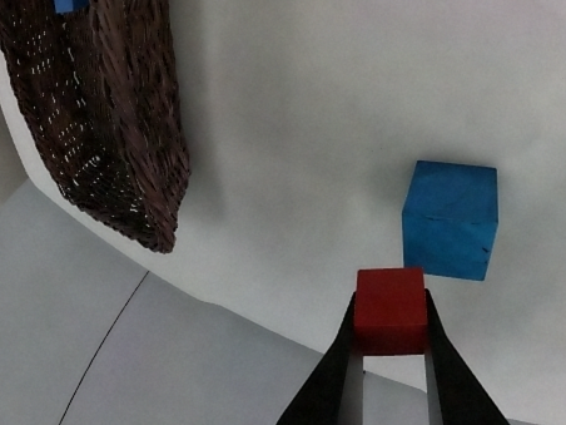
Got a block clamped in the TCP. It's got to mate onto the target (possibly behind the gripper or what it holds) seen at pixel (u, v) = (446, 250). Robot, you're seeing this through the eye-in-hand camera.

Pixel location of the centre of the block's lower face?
x=391, y=287

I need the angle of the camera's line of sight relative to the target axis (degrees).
49

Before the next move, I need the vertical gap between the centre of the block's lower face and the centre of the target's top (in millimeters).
35.7

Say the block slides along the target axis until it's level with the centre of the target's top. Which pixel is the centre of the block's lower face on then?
x=406, y=233

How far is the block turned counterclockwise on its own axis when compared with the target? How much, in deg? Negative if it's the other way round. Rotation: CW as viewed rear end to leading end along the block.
0

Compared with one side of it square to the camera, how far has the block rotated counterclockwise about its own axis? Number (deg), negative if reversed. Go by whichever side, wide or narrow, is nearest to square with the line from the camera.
2

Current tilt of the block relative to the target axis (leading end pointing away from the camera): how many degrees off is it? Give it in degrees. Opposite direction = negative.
2

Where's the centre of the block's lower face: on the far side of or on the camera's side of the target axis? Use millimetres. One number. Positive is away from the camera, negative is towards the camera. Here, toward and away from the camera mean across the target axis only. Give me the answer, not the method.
-7.5

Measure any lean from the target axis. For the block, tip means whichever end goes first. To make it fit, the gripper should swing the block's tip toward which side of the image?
Right

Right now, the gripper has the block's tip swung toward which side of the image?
Left

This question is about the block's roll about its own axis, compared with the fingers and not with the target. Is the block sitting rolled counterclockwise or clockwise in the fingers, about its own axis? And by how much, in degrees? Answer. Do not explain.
0 degrees
